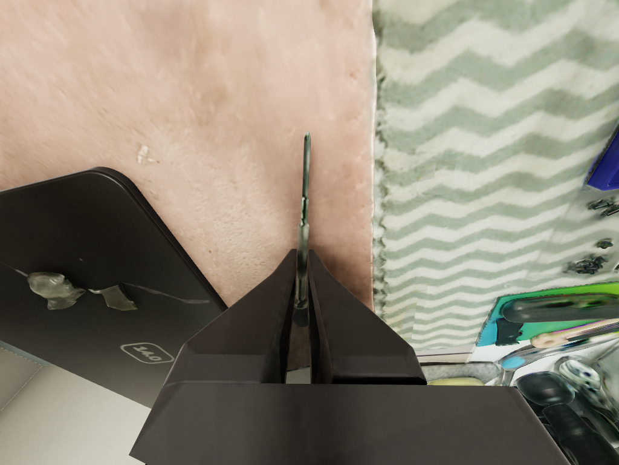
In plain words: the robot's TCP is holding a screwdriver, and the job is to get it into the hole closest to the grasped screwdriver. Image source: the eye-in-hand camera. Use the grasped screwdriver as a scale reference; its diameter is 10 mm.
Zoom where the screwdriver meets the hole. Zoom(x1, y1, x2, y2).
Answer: zoom(260, 240, 360, 340)
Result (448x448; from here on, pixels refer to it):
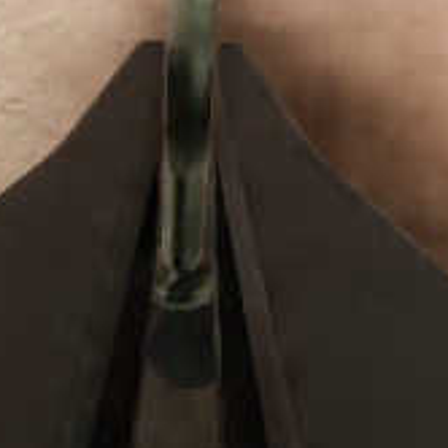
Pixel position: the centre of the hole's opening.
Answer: (193, 345)
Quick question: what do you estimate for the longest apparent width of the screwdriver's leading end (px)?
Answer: 69
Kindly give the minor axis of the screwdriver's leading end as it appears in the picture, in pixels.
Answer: 55
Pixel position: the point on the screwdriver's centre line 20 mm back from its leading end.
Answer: (185, 185)
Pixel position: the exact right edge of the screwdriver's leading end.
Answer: (214, 281)
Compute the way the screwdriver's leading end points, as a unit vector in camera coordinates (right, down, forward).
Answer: [-0.05, 0.86, 0.52]
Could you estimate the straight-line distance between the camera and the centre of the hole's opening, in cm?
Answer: 14.3 cm
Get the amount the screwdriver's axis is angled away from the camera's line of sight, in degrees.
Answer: 40
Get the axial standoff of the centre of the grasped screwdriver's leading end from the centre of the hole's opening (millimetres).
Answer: 2.4
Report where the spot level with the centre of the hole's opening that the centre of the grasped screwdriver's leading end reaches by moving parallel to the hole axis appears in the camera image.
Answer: (182, 295)
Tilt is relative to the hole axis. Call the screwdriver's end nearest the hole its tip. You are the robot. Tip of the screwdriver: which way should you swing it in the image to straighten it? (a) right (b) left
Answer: a
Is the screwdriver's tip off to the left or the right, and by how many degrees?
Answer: The left, 9°
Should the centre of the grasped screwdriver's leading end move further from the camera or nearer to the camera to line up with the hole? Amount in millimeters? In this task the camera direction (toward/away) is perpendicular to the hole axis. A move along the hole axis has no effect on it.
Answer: 8.3 mm nearer
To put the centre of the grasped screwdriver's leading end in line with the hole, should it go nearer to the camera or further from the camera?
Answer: nearer
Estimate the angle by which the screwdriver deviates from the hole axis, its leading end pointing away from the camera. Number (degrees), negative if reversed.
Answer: -4
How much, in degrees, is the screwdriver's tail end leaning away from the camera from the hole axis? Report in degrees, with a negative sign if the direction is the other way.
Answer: 4
